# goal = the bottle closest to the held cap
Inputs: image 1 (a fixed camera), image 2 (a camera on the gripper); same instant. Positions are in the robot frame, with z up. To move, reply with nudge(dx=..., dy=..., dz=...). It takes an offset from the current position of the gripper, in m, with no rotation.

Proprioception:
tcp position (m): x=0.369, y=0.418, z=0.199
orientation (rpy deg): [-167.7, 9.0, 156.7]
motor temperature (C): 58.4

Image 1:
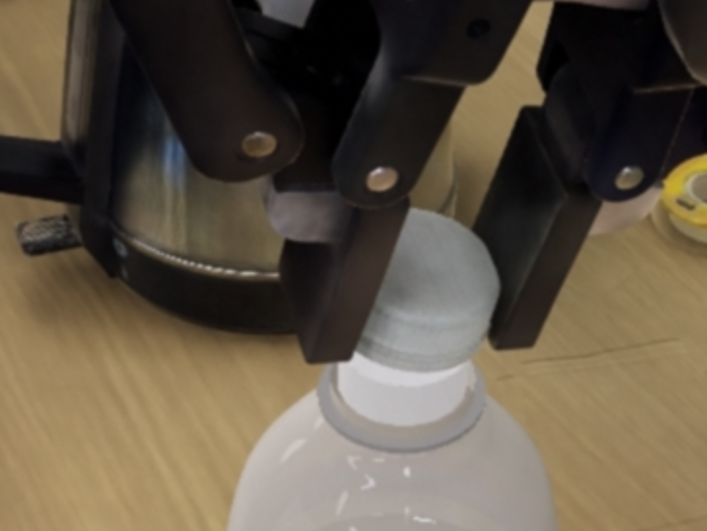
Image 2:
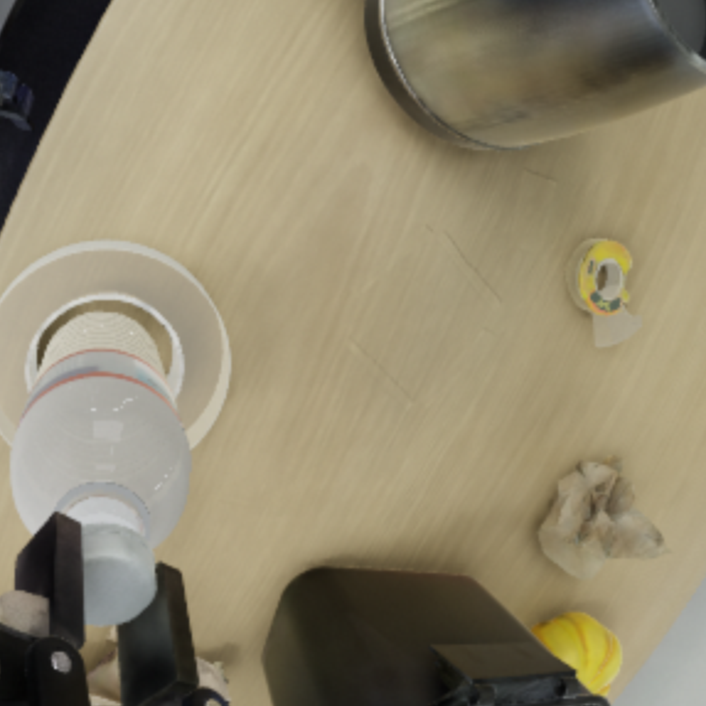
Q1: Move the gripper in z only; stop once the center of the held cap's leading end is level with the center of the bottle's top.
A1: nudge(dx=0.000, dy=0.000, dz=-0.007)
